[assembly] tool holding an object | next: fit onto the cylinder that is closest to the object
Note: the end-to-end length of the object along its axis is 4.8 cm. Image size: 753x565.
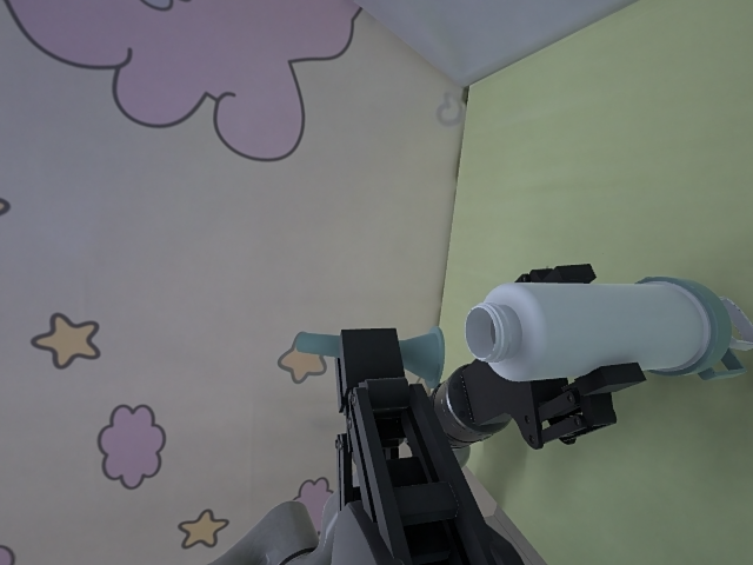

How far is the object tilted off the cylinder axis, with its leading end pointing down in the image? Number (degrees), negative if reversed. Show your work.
Leading end at (434, 357)
30 mm back along its center line: (350, 347)
If it were straight, that would be at (352, 360)
The difference has a component of 12.9 px up in the image
At about 3.05 px/mm, that's 12.9 / 3.05 = 4.2 mm
Its tail end leans asin(4.2 / 30) = 8° that way, so its leading end points down in the image
Answer: 8

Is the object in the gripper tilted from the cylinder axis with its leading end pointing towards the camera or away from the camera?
towards

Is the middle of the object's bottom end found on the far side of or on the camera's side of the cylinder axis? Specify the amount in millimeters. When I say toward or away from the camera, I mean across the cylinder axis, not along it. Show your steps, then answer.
Leading end at (434, 357), cylinder at (479, 332)
Gap along the axis ≈ 29.7 mm
Pushed straight on, it lands at (504, 353)
Its miss has a component of 23.0 px towards the camera
Scale that way ≈ 1.55 px/mm
Offset = 23.0 / 1.55 = 14.8 mm
Answer: camera's side, 14.8 mm

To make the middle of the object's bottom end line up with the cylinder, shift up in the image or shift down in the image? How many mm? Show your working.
Leading end at (434, 357), cylinder at (479, 332)
Gap along the axis ≈ 29.7 mm
Pushed straight on, it lands at (504, 353)
Its miss has a component of 22.2 px down in the image
Scale that way ≈ 2.54 px/mm
Offset = 22.2 / 2.54 = 8.7 mm
Answer: up, 8.7 mm
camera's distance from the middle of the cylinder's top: 16.3 cm
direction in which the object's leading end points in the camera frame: [0.98, 0.13, 0.13]
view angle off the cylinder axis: 55 degrees
